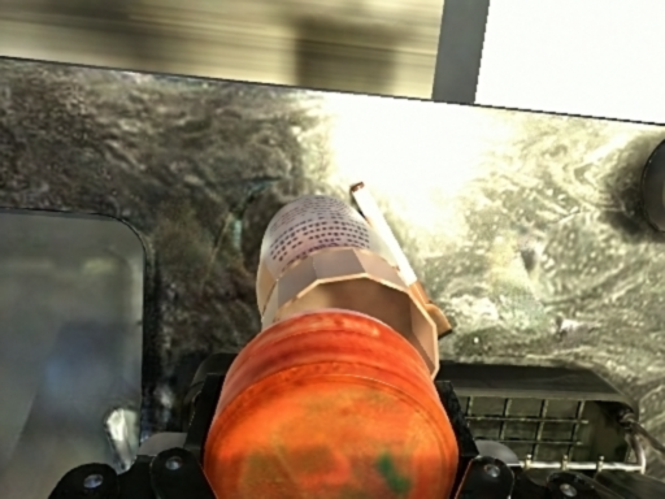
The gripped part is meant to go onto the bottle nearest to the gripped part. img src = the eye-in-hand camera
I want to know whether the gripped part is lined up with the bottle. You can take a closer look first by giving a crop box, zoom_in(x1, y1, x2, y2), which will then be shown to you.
zoom_in(140, 129, 510, 499)
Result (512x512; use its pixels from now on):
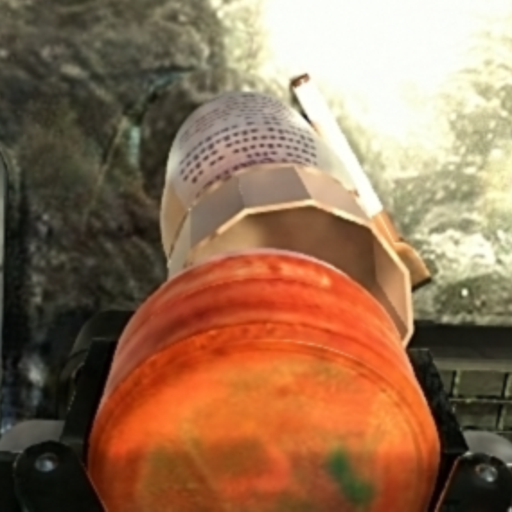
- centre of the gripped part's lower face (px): (259, 365)
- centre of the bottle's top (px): (292, 319)
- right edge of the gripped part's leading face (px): (391, 340)
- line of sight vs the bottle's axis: 27°
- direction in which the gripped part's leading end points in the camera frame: [-0.03, -0.37, 0.93]
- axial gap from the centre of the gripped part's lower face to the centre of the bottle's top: 7.0 mm
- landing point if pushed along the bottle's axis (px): (256, 351)
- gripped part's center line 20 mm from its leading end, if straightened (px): (267, 410)
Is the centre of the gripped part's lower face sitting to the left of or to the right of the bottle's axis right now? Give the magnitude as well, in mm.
10.8 mm left
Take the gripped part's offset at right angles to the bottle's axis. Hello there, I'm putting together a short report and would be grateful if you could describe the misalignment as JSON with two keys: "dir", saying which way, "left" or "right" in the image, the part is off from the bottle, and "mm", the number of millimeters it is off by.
{"dir": "left", "mm": 10.8}
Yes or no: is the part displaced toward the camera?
No
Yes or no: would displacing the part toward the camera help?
Yes
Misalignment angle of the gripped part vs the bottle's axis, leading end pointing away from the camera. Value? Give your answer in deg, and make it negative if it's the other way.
-7
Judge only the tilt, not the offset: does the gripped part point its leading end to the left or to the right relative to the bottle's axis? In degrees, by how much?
5° right
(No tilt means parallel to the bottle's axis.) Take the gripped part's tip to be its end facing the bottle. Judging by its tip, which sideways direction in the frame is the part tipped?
Right
